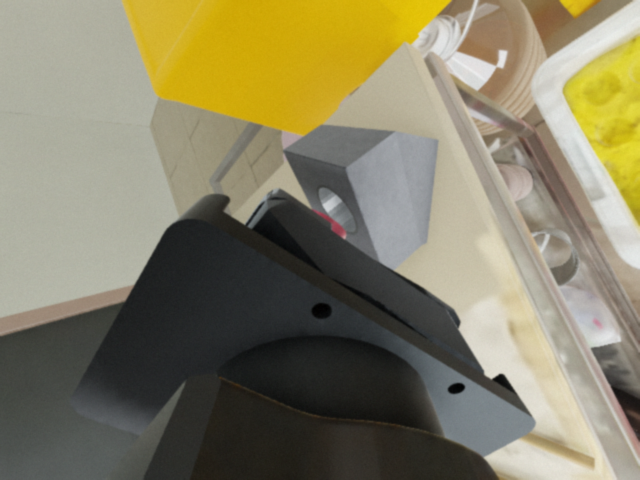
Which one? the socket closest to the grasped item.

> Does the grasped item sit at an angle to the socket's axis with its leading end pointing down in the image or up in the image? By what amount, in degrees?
Up, 21°
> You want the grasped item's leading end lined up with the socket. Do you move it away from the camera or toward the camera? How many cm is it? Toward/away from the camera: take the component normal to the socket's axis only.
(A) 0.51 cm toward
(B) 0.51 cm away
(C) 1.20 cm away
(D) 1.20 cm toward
C
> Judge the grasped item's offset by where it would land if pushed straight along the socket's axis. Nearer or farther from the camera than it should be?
nearer
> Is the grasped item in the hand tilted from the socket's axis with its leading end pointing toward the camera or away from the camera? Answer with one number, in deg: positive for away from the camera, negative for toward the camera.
4
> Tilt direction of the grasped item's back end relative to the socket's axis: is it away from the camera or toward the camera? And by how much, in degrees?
Toward, 4°
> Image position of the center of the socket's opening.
(336, 210)
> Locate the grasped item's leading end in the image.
(320, 223)
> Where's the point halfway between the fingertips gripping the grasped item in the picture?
(314, 236)
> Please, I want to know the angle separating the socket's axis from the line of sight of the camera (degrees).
70°
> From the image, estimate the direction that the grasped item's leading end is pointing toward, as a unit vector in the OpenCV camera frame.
[0.46, -0.84, 0.28]
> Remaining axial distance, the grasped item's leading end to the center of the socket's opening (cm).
1.76 cm
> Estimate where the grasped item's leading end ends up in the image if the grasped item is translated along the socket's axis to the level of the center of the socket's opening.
(342, 206)
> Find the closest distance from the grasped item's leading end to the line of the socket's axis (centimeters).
1.20 cm
